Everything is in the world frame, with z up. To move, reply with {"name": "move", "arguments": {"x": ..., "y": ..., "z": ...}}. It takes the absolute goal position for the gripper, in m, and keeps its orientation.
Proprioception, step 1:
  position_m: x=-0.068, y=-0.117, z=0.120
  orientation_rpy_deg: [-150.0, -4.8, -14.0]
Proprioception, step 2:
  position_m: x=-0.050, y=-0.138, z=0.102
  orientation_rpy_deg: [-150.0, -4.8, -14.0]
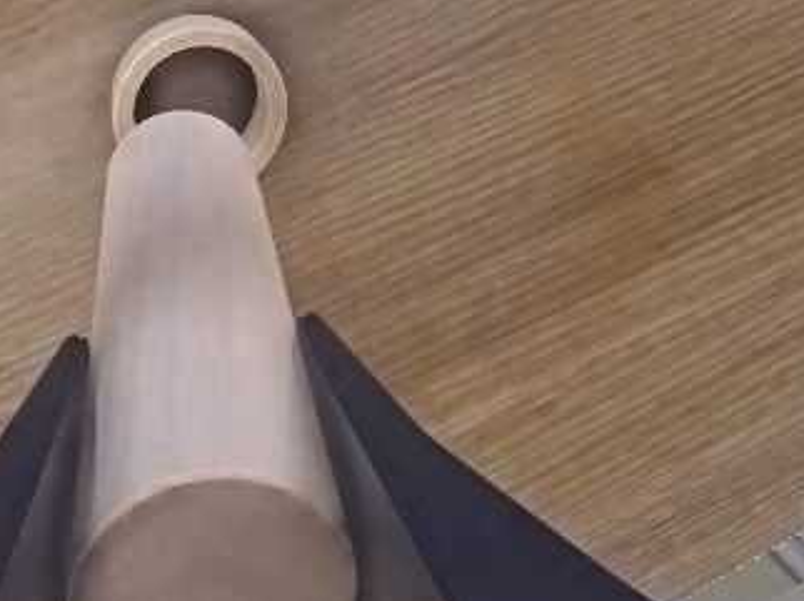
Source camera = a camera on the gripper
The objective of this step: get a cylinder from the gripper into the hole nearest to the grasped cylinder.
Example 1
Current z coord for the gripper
0.102
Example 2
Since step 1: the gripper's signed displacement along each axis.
x=0.018, y=-0.021, z=-0.018
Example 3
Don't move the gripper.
{"name": "move", "arguments": {"x": -0.050, "y": -0.138, "z": 0.102}}
